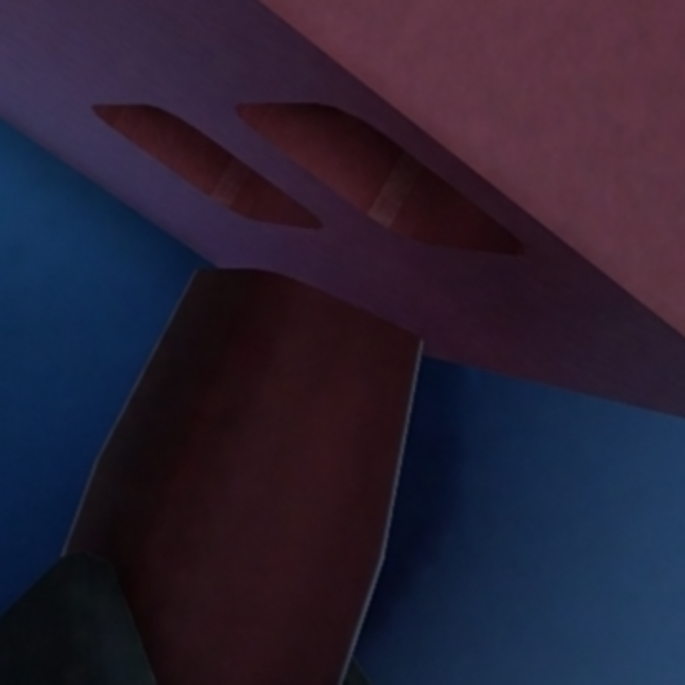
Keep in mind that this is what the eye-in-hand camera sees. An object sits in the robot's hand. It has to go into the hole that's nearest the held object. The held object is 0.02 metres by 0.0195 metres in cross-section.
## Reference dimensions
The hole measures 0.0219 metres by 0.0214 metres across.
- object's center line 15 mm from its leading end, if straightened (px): (214, 466)
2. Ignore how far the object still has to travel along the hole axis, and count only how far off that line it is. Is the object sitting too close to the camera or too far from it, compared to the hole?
Too far
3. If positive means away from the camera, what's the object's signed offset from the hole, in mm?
+2 mm
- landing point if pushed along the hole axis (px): (375, 186)
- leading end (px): (307, 305)
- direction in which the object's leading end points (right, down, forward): [0.33, -0.93, 0.14]
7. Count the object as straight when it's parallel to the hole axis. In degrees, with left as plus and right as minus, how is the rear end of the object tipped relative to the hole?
-11°
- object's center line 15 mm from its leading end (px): (246, 480)
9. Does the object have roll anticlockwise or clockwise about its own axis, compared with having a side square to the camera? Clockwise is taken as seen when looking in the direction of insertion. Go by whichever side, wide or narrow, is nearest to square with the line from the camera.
clockwise
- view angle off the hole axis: 76 deg
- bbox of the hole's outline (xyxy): [217, 102, 547, 260]
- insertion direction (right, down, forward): [0.50, -0.86, 0.14]
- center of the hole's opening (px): (376, 179)
